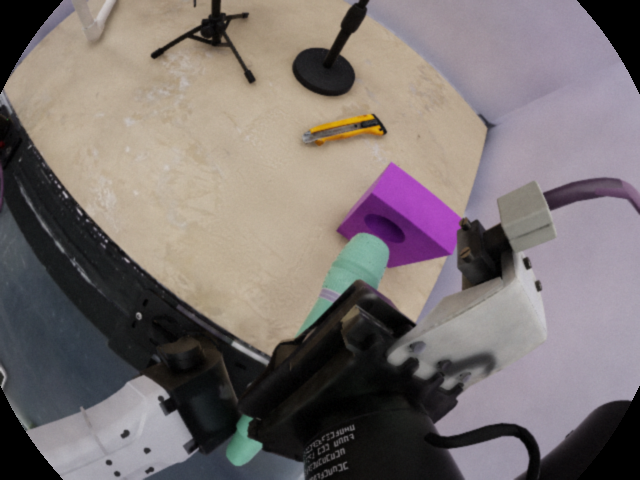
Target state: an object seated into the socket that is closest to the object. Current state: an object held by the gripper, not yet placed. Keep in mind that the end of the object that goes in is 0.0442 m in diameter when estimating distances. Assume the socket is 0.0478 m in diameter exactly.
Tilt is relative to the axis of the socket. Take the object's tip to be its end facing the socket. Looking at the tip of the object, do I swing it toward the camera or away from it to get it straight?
Toward
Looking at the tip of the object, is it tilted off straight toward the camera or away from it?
Away
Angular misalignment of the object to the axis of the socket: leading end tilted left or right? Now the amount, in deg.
2.1° left
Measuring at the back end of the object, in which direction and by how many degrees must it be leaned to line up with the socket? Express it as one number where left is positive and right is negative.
+2.1°
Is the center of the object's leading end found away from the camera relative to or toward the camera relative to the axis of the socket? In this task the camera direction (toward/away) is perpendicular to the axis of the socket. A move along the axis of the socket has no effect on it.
Toward
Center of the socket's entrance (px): (384, 229)
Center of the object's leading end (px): (373, 243)
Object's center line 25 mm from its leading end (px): (360, 265)
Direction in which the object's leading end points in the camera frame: [0.52, -0.78, 0.36]
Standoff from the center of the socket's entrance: 25 mm
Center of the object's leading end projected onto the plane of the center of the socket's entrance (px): (385, 222)
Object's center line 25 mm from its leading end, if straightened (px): (359, 265)
